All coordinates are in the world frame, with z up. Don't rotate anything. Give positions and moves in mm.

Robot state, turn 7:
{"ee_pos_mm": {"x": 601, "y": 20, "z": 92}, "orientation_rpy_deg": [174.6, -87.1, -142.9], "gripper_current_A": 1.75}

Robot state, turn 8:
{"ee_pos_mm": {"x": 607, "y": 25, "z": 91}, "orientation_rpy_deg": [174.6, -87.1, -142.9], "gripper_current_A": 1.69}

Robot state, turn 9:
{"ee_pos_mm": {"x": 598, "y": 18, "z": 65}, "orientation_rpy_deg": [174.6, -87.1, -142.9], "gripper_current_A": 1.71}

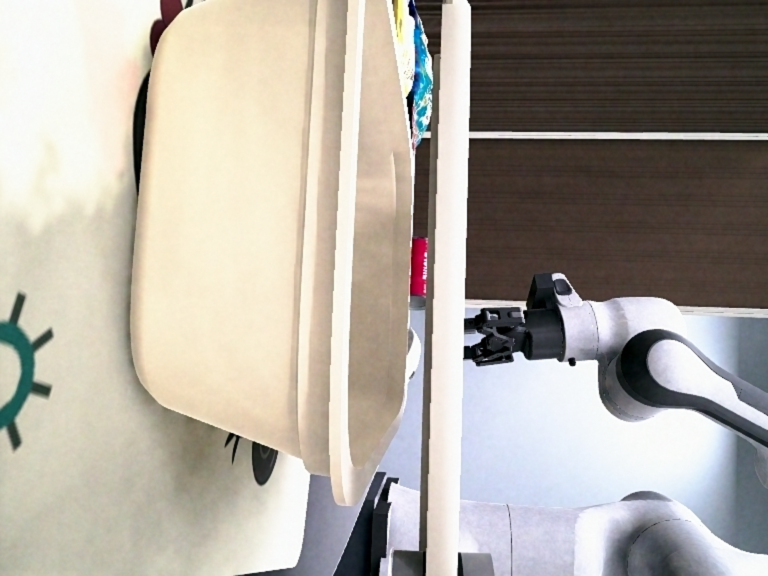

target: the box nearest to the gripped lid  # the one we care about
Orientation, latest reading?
[174.6, -87.1, -142.9]
